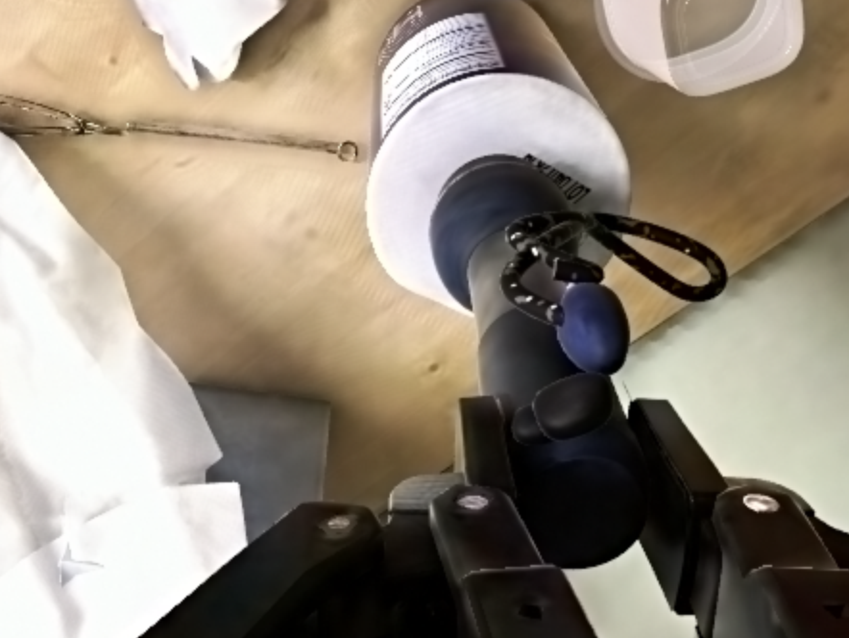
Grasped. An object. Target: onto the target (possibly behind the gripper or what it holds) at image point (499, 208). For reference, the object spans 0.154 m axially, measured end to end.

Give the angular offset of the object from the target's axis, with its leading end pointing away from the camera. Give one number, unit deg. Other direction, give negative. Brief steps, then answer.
If it were straight, the object would be seen about 25° from end-on
It's seen about 19° from end-on
Its rear end leans 25 - 19 = 6° closer to the camera, so its leading end points farther from the camera
So: 6
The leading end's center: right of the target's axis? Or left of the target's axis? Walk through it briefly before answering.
Leading end at (496, 214), target at (499, 208)
Gap along the axis ≈ 6.0 mm
Pushed straight on, it lands at (494, 206)
Its miss has a component of 4.6 px left
Scale that way ≈ 3.15 px/mm
Offset = 4.6 / 3.15 = 1.5 mm
So: Left
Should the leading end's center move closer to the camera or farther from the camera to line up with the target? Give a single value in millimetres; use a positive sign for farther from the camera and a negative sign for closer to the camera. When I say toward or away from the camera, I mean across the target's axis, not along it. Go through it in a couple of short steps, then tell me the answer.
Leading end at (496, 214), target at (499, 208)
Gap along the axis ≈ 6.0 mm
Pushed straight on, it lands at (494, 206)
Its miss has a component of 2.9 px closer to the camera
Scale that way ≈ 2.86 px/mm
Offset = 2.9 / 2.86 = 1.0 mm
So: 1.0
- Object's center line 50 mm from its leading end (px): (512, 274)
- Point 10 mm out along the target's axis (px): (502, 220)
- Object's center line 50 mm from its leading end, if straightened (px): (516, 290)
